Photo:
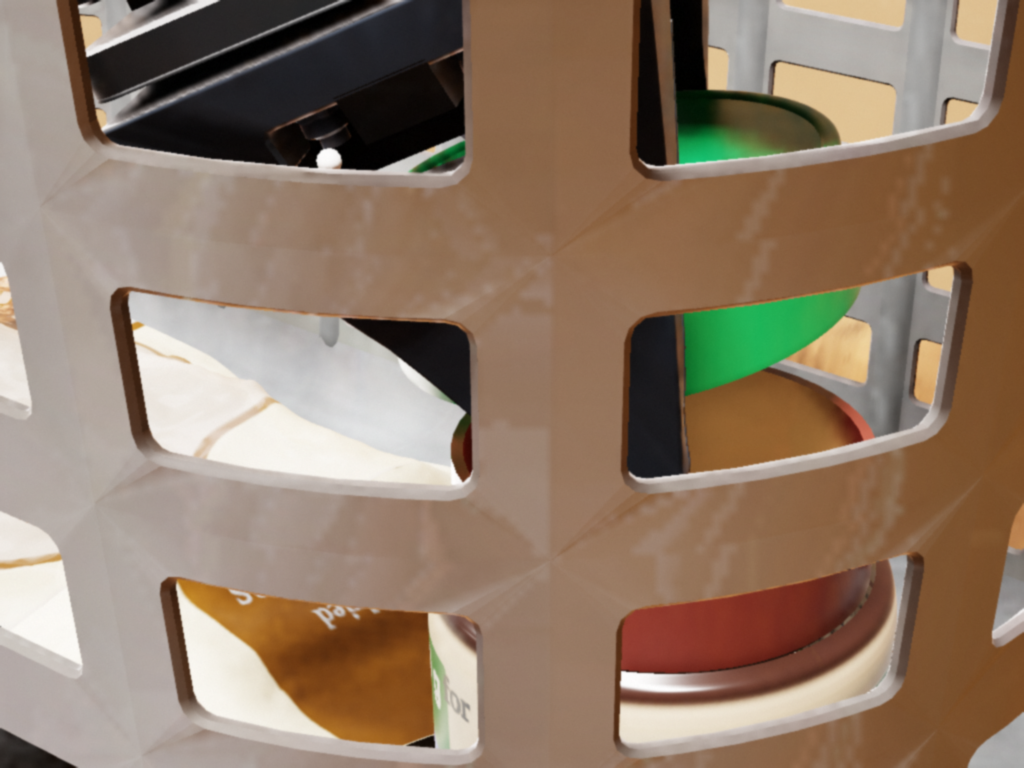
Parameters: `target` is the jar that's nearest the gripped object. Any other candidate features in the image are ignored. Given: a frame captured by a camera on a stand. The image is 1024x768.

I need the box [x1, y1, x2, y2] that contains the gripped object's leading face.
[398, 213, 862, 416]

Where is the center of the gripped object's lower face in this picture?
(627, 305)

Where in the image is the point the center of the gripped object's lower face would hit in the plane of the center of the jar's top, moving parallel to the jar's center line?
(626, 390)

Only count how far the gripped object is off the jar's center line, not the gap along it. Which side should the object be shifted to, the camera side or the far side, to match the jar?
The camera side, 16.4 mm.

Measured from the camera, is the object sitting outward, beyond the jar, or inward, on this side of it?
Outward

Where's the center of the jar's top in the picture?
(663, 443)

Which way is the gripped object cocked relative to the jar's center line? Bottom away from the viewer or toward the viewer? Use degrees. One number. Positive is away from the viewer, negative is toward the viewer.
0

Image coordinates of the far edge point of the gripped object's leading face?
(629, 220)

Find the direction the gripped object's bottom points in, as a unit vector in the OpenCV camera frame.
[0.20, 0.89, 0.41]

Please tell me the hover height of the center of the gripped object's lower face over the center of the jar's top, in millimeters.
13.5 mm

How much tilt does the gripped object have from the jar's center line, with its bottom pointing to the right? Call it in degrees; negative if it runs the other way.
10

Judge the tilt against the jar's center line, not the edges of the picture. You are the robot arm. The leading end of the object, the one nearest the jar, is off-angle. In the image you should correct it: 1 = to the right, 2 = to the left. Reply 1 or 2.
2
